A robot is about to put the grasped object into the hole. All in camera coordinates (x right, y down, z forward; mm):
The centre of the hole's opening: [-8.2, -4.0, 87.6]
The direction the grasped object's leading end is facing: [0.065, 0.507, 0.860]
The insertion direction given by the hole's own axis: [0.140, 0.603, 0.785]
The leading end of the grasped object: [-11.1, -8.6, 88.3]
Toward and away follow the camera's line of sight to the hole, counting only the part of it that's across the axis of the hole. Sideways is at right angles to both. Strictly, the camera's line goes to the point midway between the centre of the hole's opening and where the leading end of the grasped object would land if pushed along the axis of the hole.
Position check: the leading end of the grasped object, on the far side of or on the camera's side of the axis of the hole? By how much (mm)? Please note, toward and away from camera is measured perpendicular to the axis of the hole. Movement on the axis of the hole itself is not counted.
far side, 5 mm
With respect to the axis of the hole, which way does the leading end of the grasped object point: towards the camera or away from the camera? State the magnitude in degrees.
away, 8 deg
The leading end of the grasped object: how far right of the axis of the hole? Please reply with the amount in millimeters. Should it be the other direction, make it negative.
-1
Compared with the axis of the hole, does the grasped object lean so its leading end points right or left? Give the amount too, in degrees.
left, 2 deg
